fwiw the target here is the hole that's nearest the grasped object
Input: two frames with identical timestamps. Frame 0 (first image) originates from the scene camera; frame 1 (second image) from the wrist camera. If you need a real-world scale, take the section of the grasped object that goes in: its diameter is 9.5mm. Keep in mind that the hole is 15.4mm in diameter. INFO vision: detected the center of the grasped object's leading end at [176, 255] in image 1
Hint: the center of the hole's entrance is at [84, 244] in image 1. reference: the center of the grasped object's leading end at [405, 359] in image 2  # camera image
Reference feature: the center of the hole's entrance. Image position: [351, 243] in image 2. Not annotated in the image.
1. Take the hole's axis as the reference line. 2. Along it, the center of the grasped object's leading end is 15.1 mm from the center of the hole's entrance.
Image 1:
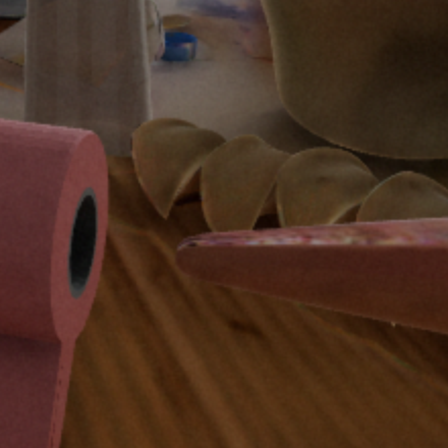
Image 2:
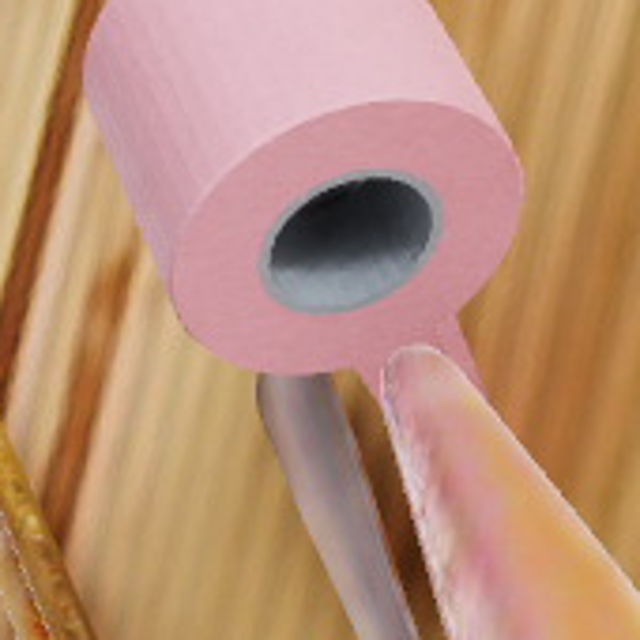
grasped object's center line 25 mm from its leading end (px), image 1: [341, 267]
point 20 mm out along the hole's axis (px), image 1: [206, 264]
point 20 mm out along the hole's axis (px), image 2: [431, 402]
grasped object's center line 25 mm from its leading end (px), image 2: [511, 567]
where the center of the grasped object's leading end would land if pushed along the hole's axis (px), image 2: [346, 241]
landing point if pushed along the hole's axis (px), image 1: [84, 240]

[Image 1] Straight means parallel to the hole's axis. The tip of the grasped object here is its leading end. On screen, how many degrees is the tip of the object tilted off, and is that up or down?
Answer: 4.5°, down

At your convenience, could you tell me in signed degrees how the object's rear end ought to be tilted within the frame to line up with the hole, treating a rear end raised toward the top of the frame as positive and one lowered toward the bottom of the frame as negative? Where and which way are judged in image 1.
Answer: -4.5°

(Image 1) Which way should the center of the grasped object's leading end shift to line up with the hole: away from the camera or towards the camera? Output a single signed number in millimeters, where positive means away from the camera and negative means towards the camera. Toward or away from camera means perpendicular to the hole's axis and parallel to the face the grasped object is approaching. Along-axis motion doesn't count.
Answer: 0
